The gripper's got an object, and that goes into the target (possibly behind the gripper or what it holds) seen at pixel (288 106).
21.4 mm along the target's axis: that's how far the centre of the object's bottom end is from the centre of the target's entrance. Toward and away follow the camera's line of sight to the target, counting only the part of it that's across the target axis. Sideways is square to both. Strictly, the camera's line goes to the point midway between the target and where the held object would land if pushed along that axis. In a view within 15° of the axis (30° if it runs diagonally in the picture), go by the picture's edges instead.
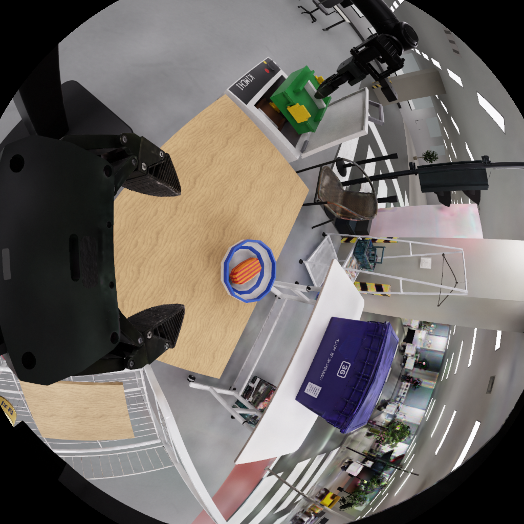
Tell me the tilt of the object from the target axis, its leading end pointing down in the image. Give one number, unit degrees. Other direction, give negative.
-7

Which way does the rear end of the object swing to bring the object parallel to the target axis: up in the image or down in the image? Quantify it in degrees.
up, 7 degrees

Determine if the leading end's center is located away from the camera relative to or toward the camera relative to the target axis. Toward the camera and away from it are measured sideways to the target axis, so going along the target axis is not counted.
away
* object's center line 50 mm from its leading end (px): [308, 96]
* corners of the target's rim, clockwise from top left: [282, 74], [312, 109], [295, 148], [253, 105]
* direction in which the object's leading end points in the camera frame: [-0.68, -0.17, 0.71]
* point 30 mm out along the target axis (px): [295, 103]
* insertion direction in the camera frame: [-0.65, -0.04, 0.76]
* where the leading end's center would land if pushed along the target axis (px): [290, 104]
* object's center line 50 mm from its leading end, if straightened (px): [307, 94]
